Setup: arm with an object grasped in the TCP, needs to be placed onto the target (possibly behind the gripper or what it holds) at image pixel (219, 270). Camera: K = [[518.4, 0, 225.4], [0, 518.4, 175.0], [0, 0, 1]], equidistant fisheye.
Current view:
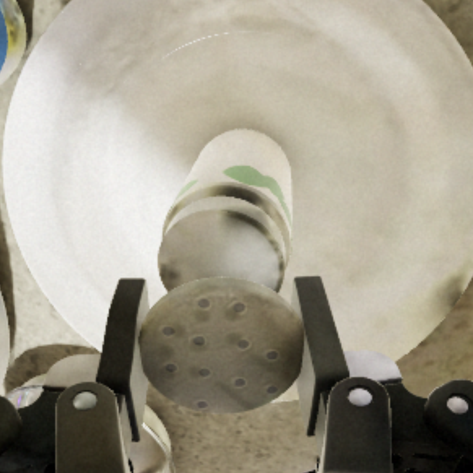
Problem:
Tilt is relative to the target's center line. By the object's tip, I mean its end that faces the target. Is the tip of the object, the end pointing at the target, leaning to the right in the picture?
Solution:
No

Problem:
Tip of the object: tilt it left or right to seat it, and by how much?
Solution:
Right by 7.2°

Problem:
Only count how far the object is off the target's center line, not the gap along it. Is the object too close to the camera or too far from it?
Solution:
Too close

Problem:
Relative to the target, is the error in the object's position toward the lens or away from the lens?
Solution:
Toward the lens
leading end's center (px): (222, 344)
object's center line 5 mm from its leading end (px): (222, 358)
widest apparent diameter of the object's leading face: 164 px
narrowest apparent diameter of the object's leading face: 127 px
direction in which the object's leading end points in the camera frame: [-0.01, -0.34, 0.94]
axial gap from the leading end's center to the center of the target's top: 44.3 mm
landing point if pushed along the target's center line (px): (238, 258)
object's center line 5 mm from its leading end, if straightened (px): (219, 357)
